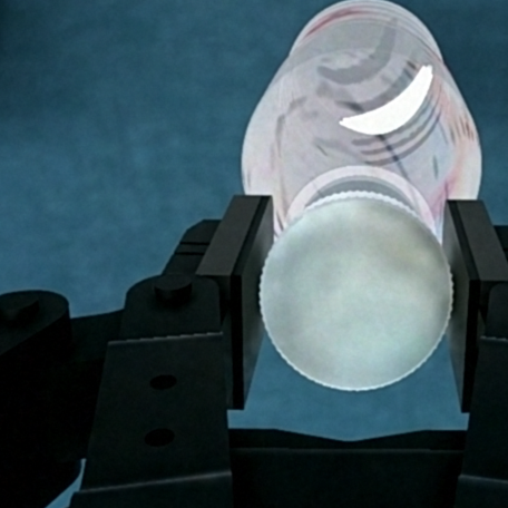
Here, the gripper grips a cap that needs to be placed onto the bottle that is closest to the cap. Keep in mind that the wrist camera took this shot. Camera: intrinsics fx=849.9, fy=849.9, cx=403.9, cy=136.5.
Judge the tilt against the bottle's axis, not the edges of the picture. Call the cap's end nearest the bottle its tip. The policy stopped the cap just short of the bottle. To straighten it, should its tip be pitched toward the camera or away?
Its tip should be pitched toward the camera.

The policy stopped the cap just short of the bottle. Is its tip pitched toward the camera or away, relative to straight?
Its tip is pitched away from the camera.

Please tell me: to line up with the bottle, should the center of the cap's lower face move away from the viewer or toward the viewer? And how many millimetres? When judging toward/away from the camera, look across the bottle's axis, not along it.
away, 0.2 mm

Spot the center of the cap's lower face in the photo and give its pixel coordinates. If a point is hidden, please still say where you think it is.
(357, 278)

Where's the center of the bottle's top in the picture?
(359, 239)

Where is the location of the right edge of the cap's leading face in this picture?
(445, 281)

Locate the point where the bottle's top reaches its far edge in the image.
(356, 310)

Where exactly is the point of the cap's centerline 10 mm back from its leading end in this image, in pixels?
(357, 287)

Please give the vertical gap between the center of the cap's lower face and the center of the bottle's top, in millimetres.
20.0 mm

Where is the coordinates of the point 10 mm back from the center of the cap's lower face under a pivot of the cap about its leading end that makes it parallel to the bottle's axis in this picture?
(356, 303)

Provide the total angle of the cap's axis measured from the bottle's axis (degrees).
16°
